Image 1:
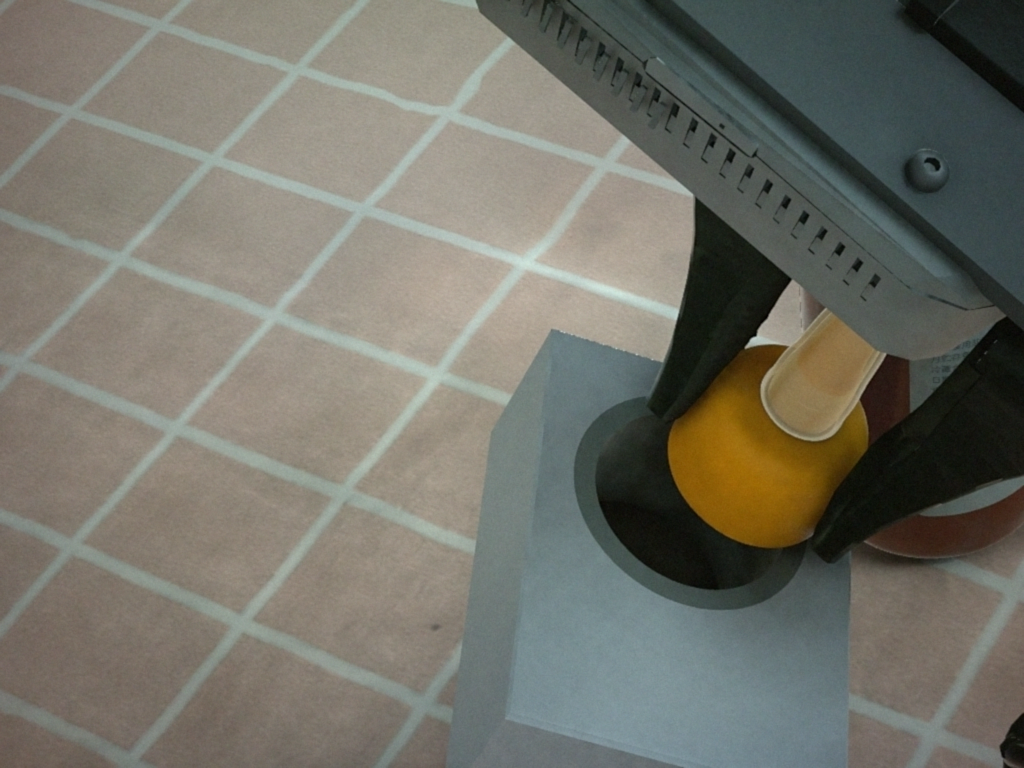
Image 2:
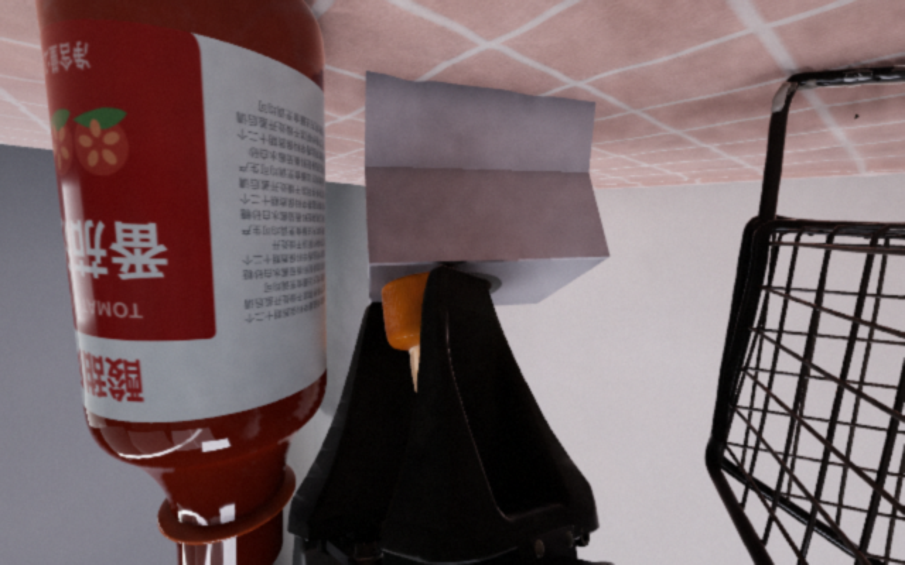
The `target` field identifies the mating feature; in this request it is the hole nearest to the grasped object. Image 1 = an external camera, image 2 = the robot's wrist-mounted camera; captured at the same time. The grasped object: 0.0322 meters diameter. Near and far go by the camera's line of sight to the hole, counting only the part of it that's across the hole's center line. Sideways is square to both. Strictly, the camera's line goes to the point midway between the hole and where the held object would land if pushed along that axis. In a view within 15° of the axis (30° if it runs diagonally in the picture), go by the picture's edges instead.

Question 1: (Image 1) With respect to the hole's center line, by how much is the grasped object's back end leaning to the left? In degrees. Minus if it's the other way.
-1

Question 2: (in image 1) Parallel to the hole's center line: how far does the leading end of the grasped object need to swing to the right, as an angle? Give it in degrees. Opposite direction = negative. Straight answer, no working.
+1

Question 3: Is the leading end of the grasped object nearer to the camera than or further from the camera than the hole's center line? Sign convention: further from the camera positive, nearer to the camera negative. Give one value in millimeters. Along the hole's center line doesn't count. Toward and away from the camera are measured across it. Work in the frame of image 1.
+12.6

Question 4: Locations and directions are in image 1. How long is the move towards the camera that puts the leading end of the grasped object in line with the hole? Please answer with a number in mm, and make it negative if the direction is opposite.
+12.6
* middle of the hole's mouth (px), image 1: [692, 499]
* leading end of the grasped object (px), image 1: [749, 471]
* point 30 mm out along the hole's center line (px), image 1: [761, 404]
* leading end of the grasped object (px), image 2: [426, 287]
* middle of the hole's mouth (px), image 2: [445, 291]
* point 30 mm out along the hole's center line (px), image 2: [453, 368]
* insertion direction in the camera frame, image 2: [-0.11, -0.95, 0.30]
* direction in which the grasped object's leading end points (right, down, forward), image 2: [-0.13, -0.94, 0.31]
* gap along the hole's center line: 1.0 mm
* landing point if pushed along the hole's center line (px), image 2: [425, 284]
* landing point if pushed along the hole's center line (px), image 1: [746, 474]
